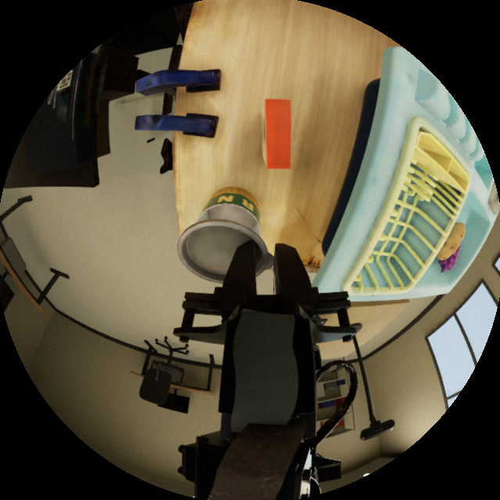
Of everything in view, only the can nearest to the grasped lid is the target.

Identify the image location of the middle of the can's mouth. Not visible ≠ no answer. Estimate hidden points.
(227, 234)

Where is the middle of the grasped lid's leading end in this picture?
(223, 250)

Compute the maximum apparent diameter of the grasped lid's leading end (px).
77 px

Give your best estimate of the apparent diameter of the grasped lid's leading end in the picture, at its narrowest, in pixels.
53 px

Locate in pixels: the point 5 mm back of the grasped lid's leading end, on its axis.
(222, 255)

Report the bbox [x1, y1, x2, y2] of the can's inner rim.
[196, 204, 260, 258]

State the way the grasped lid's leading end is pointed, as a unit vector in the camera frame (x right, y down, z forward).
[0.03, -0.72, 0.69]

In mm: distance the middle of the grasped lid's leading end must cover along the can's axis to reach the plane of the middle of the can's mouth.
37.3 mm

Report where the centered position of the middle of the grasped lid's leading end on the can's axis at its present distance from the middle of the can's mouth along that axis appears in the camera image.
(221, 260)

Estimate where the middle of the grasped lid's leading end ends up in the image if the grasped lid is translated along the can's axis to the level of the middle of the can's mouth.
(229, 225)

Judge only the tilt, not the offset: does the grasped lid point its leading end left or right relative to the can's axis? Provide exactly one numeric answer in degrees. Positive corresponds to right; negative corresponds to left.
-2

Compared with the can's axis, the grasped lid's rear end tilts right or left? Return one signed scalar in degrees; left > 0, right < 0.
-2

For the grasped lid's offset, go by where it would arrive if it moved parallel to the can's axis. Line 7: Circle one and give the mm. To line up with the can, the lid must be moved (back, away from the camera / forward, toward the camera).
Back, away from the camera, 10.5 mm

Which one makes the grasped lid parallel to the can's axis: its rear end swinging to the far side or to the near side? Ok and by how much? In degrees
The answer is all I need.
Near side, 8°
